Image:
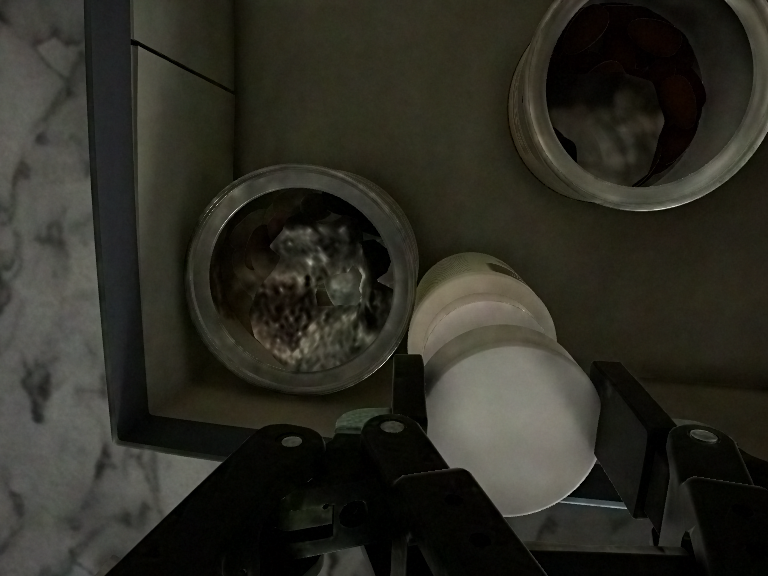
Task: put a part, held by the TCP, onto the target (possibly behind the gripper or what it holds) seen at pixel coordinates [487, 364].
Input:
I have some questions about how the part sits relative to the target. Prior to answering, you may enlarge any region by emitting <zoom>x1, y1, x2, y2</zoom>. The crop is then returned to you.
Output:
<zoom>320, 240, 630, 550</zoom>
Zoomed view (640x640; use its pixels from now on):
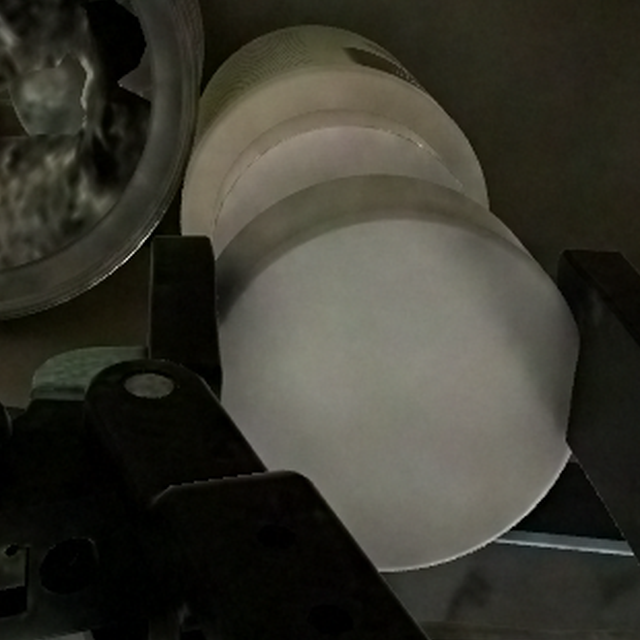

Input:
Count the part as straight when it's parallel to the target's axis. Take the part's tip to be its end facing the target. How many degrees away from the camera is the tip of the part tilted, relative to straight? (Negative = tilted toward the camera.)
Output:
-5°

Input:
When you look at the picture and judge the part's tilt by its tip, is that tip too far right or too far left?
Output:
The tip is too far left.

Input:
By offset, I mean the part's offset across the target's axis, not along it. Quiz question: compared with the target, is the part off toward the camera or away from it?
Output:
Away from it

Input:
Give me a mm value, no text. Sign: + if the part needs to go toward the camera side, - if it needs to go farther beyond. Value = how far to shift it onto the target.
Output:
4
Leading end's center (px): (368, 346)
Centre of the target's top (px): (345, 256)
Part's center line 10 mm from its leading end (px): (382, 379)
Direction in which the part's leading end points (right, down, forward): [0.01, -0.22, 0.97]
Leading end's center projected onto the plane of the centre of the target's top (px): (348, 279)
